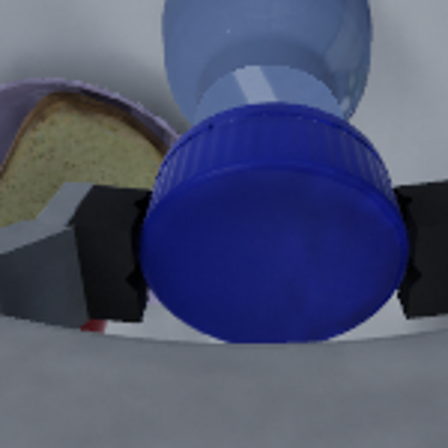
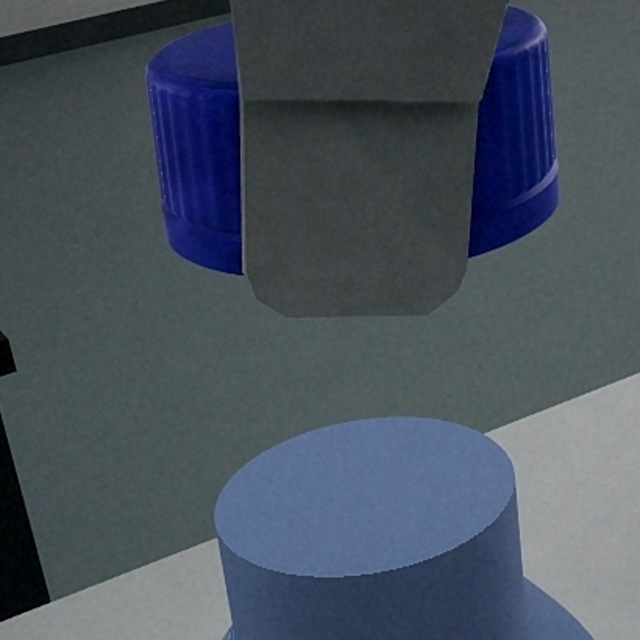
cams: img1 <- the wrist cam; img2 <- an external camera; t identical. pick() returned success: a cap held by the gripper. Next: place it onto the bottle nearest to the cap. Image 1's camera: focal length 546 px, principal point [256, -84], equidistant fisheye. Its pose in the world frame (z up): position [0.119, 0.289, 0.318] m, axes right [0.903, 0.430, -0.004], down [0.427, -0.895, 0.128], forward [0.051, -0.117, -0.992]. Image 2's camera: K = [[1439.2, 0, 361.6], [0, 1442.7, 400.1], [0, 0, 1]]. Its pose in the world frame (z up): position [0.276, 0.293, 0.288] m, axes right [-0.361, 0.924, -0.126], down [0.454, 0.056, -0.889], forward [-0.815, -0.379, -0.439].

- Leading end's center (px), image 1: [272, 203]
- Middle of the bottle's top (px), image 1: [270, 131]
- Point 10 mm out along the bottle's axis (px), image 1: [271, 155]
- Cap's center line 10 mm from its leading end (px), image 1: [273, 239]
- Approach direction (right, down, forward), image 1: [0.00, -0.13, 0.99]
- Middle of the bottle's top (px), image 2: [365, 489]
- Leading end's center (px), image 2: [362, 210]
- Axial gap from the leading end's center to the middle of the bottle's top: 32.3 mm
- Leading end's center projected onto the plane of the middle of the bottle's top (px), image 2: [398, 483]
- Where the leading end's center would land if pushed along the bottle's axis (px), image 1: [269, 117]
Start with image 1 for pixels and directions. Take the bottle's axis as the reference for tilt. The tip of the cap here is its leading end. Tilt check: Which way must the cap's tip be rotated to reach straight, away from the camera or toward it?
The tip must be rotated 2° toward the camera.
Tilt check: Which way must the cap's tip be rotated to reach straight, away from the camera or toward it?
The tip must be rotated 2° toward the camera.
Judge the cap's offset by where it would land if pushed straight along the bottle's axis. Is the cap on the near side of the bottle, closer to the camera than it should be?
Yes
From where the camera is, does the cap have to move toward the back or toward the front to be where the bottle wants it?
back
